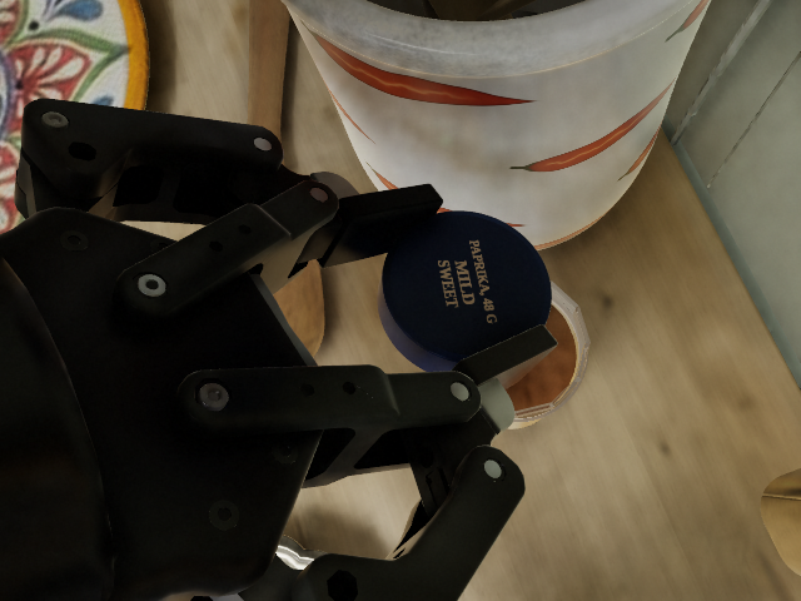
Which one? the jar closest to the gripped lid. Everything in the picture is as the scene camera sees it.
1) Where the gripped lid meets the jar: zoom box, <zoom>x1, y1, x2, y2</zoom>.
<zoom>310, 100, 700, 490</zoom>
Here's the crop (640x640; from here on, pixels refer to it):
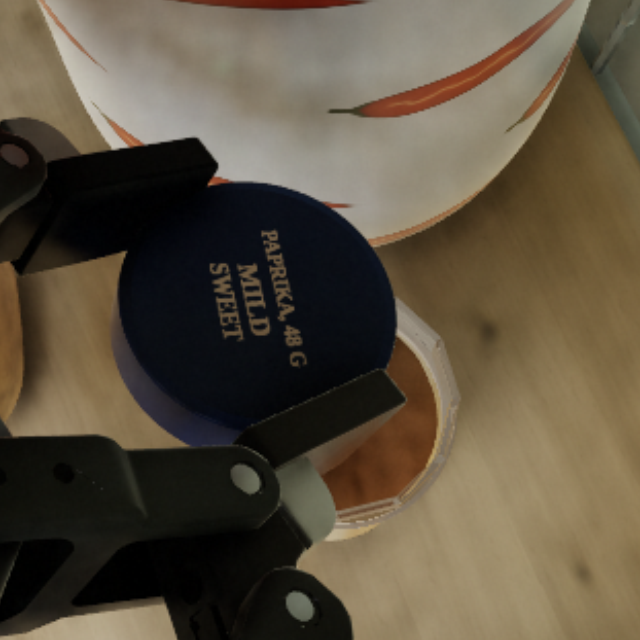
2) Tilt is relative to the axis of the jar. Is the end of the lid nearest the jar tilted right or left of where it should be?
left
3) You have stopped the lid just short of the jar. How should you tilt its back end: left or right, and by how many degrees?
Left, 14°
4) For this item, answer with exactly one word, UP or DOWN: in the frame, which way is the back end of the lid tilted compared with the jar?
UP
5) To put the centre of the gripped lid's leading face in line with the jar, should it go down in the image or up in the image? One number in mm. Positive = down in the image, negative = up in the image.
+11.0
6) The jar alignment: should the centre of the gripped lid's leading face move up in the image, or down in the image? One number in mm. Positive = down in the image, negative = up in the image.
+11.0
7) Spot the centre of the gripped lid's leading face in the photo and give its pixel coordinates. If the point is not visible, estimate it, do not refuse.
(245, 332)
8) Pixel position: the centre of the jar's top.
(337, 397)
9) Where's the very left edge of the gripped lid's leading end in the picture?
(107, 320)
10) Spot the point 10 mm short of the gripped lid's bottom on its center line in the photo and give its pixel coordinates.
(255, 306)
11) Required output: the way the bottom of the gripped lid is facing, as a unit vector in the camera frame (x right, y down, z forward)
[-0.11, 0.46, 0.88]
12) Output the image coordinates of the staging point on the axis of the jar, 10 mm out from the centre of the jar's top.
(338, 387)
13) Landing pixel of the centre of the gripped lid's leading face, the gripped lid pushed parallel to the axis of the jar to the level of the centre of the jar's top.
(248, 343)
